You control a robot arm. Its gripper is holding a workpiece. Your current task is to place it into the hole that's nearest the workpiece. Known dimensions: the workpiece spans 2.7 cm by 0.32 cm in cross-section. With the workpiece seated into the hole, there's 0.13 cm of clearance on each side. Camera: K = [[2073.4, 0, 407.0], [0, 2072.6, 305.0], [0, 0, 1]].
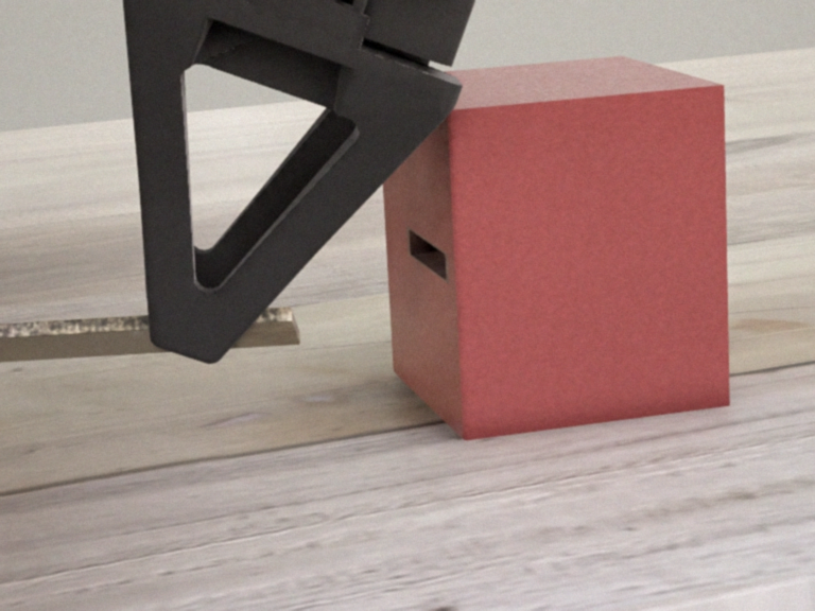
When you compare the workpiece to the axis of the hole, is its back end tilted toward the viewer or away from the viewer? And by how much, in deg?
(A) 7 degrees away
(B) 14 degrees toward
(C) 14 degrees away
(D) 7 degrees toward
C
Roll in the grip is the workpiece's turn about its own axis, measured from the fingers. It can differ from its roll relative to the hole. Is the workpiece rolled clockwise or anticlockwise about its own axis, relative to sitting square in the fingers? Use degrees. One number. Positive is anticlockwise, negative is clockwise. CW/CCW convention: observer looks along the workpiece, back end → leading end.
24
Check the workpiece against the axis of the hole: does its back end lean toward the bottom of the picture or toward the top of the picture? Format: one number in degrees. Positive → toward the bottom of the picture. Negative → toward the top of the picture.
-3
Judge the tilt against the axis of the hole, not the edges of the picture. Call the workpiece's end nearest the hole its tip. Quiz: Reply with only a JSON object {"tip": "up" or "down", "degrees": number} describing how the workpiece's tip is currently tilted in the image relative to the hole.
{"tip": "down", "degrees": 3}
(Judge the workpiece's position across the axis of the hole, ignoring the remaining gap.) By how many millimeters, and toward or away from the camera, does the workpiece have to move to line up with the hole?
3.2 mm away from the camera.
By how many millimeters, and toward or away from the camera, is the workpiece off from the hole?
3.2 mm toward the camera.
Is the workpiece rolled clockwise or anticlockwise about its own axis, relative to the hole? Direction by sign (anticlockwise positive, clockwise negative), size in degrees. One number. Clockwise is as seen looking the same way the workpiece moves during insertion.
25
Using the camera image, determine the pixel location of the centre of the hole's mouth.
[427, 254]
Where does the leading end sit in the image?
[295, 326]
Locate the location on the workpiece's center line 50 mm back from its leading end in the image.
[61, 339]
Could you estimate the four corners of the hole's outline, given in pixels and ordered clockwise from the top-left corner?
[408, 229], [445, 254], [446, 280], [410, 254]
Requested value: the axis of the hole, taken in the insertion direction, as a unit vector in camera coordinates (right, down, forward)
[0.96, -0.11, 0.24]
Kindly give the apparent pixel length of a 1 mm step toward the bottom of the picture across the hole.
4.6
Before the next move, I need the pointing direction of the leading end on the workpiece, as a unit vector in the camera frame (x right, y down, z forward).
[1.00, -0.06, 0.00]
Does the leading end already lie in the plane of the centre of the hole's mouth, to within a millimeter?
No
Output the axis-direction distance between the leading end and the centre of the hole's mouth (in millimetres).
31.3 mm
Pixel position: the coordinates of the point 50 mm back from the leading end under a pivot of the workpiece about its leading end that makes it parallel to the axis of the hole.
[60, 353]
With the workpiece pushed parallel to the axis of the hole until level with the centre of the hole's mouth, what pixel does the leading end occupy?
[437, 309]
